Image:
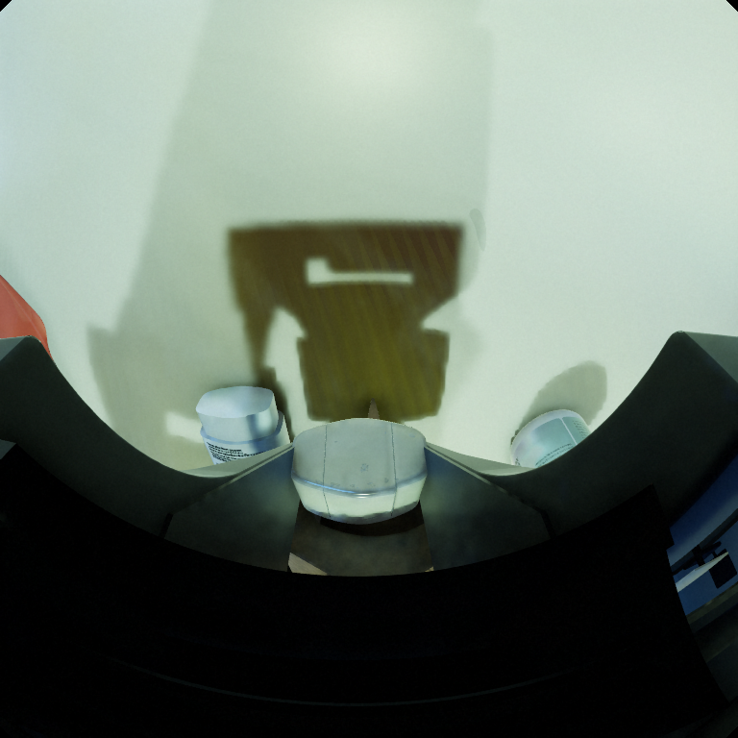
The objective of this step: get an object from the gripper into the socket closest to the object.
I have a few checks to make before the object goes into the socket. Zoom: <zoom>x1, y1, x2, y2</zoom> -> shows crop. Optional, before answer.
<zoom>240, 330, 540, 630</zoom>
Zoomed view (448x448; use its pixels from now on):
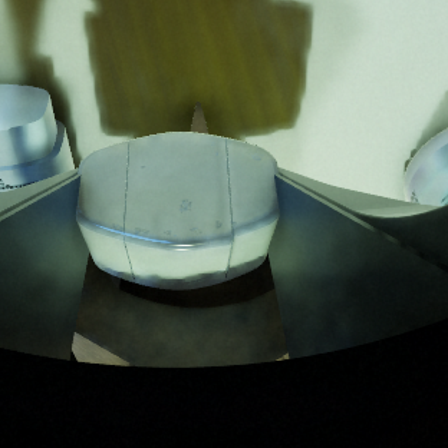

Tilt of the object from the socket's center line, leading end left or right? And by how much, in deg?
Left, 1°

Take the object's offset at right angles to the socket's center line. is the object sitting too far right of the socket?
no

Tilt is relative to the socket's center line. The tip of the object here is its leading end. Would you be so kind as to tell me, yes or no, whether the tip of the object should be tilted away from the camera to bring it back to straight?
No

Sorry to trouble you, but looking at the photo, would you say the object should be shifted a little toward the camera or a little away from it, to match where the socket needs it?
toward

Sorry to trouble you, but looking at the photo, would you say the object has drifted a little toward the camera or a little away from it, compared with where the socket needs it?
away
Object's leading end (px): (179, 234)
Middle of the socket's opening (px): (201, 256)
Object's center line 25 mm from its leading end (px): (176, 188)
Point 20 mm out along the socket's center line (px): (200, 207)
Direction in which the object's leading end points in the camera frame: [0.00, 0.69, 0.73]
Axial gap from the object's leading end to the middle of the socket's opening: 5.0 mm
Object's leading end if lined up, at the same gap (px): (200, 245)
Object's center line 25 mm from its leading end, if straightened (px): (174, 167)
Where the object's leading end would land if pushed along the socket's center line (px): (180, 245)
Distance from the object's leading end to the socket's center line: 6.5 mm
